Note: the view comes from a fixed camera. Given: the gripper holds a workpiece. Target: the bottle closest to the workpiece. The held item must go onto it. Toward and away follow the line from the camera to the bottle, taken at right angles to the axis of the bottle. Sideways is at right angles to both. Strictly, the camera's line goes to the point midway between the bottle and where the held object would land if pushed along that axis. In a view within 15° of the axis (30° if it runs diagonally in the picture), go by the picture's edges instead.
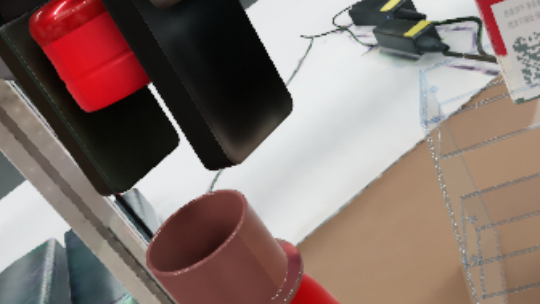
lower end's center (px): x=147, y=71
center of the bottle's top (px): x=195, y=229
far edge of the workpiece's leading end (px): x=138, y=65
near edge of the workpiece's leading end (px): x=157, y=78
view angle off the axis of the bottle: 61.2°
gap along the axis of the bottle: 28 mm
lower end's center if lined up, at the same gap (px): x=110, y=120
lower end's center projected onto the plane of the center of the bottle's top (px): x=223, y=178
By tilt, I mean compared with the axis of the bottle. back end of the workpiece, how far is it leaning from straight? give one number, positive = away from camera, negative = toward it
+8.8°
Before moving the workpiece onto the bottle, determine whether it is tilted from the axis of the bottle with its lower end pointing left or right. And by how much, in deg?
3.1° left
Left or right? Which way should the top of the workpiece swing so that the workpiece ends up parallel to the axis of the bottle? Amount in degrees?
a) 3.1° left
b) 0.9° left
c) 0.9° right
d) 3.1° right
a
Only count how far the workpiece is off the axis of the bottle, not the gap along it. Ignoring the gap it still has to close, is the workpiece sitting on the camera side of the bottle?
No
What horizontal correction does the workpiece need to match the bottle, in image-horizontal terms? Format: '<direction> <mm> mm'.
left 11 mm
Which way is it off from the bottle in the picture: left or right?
Right
